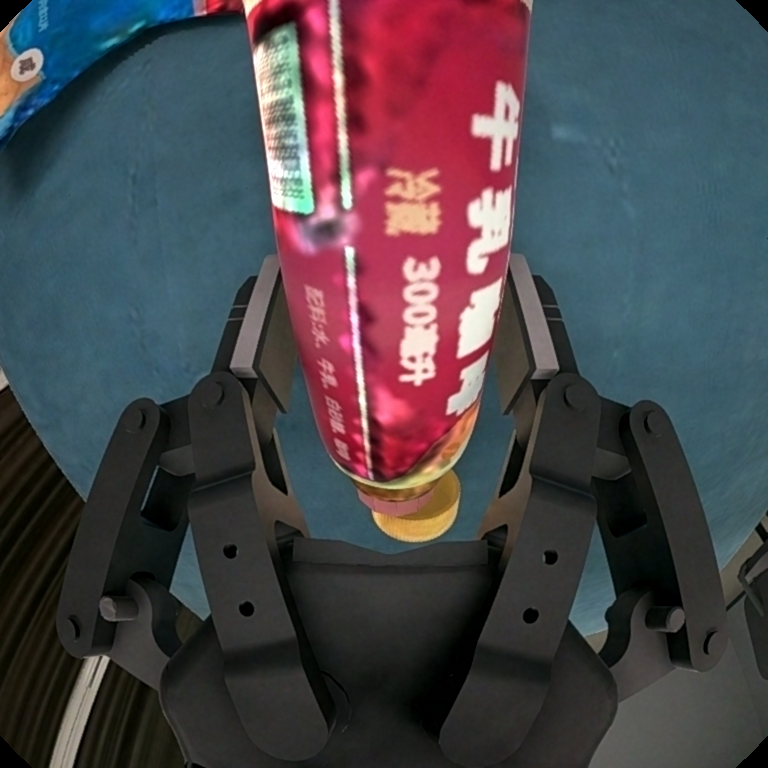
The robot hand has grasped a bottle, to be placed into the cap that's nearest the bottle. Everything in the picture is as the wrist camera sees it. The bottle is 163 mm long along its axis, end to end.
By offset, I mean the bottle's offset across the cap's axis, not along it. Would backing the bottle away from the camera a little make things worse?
No

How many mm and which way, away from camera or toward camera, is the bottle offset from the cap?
2 mm toward the camera.

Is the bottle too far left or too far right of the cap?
left

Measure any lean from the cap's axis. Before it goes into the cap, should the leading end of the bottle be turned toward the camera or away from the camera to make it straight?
toward

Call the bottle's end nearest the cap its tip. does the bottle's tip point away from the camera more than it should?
yes

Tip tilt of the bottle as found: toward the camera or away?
As found, the tip is tilted 11° away from the camera.
